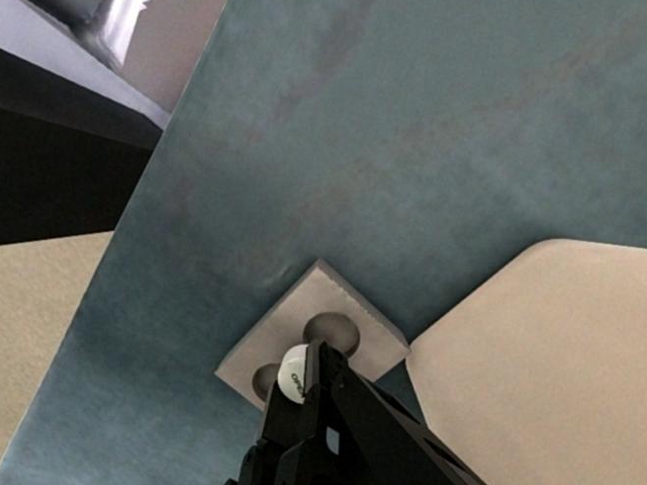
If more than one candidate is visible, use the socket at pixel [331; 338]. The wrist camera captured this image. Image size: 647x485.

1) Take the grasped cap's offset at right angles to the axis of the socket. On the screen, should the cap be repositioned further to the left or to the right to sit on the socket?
It should be repositioned further to the right.
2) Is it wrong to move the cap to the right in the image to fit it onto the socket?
No
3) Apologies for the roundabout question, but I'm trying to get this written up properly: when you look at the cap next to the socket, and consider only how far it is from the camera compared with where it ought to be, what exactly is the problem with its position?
It's too far from the camera
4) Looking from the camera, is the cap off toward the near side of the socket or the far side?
Far side
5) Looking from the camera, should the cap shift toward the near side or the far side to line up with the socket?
Near side
